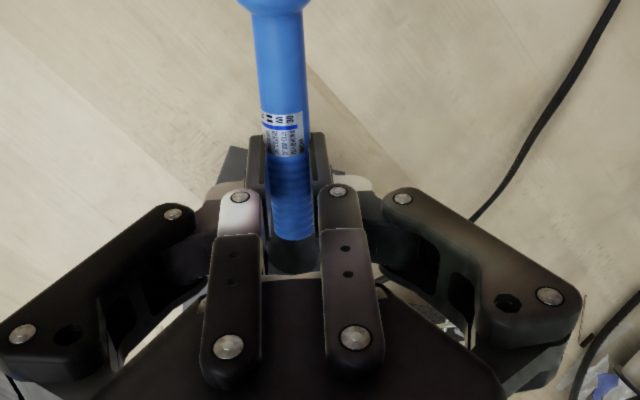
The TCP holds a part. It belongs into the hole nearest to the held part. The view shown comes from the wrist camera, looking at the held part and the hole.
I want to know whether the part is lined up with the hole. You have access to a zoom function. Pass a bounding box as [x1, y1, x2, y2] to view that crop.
[180, 100, 380, 300]
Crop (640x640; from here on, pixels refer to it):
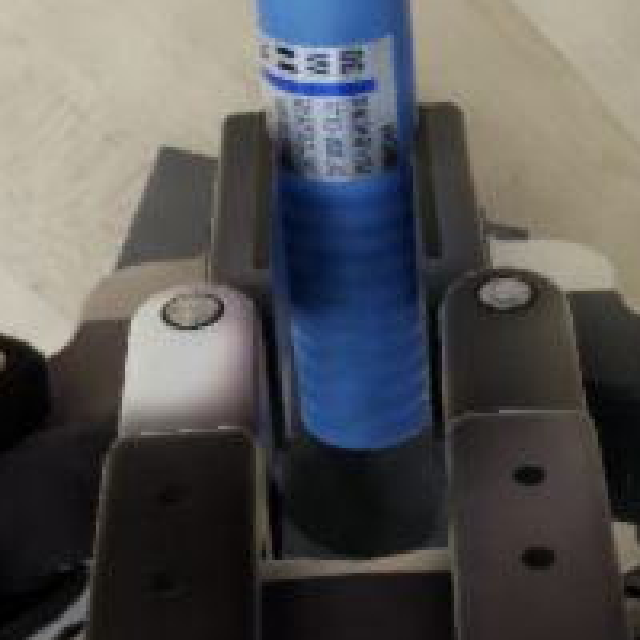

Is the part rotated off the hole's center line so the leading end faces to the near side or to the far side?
near side

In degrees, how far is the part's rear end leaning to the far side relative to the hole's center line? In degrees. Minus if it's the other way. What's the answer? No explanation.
9

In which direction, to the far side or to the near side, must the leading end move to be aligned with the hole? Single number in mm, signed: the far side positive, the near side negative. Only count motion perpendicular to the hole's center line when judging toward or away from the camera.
-8

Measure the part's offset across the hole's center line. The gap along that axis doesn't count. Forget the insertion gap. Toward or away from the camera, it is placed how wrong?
Too far away from the camera

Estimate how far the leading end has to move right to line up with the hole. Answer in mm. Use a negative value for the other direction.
2

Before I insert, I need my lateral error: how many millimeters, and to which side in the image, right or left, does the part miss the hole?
2 mm, left
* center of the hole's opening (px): (362, 487)
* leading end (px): (367, 410)
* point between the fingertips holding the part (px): (349, 184)
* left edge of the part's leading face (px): (302, 406)
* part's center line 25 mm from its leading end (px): (353, 239)
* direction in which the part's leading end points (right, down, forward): [0.04, 0.83, 0.56]
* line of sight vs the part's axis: 53 deg
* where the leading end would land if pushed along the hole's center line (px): (360, 438)
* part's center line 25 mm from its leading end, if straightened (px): (406, 267)
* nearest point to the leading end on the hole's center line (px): (370, 459)
